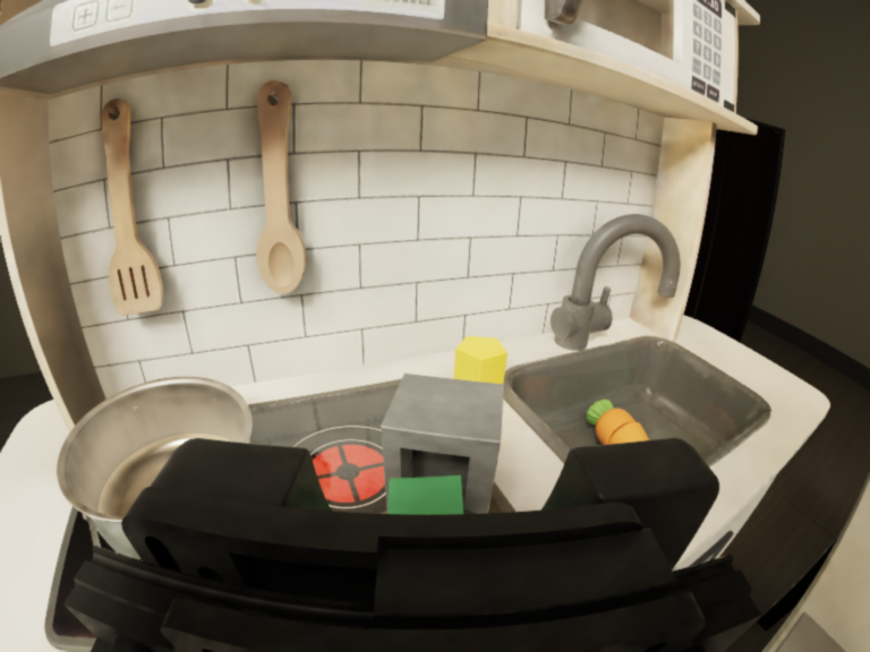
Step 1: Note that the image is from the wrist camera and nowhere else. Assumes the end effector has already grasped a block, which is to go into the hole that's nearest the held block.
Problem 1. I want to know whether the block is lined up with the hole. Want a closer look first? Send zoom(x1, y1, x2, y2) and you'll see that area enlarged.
zoom(370, 400, 550, 580)
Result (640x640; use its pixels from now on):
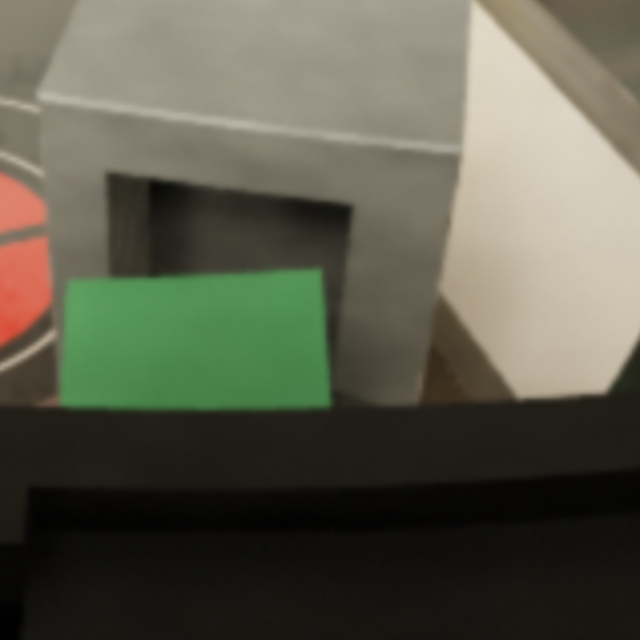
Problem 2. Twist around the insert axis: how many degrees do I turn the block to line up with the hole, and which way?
5°, clockwise
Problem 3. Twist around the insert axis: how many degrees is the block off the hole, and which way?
5°, counterclockwise
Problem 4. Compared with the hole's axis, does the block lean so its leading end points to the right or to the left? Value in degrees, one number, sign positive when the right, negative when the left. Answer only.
-12
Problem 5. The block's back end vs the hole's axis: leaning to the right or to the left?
right
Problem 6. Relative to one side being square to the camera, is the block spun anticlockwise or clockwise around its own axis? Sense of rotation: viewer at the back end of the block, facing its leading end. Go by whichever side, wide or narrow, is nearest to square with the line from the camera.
anticlockwise
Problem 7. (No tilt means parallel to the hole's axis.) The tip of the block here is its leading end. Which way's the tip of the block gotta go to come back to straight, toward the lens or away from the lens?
Away
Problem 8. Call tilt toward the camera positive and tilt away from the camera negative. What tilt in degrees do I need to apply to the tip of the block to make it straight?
-11°
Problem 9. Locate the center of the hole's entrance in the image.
(223, 309)
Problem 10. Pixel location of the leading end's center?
(209, 362)
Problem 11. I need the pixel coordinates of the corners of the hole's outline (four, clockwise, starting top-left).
(105, 171), (353, 204), (327, 426), (113, 394)
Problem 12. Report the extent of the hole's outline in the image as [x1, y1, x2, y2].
[105, 171, 353, 426]
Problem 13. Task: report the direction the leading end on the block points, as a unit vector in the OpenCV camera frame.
[-0.02, -0.60, 0.80]
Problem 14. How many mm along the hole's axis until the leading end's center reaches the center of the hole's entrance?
9 mm
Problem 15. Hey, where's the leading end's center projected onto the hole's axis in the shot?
(210, 363)
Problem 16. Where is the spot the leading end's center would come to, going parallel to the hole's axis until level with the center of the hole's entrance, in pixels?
(222, 307)
